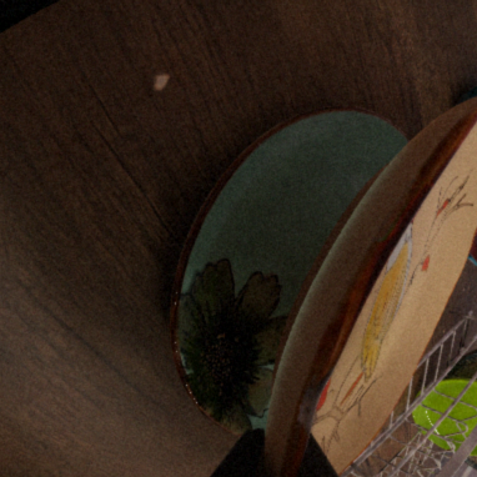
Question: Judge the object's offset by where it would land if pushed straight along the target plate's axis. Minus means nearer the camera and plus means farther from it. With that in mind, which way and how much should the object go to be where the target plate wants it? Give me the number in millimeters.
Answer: +22.7 mm
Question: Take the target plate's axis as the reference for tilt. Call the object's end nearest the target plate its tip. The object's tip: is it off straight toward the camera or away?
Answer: Toward, by 16°.
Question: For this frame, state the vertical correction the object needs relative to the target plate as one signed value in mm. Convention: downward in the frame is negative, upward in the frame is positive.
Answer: -1.5 mm
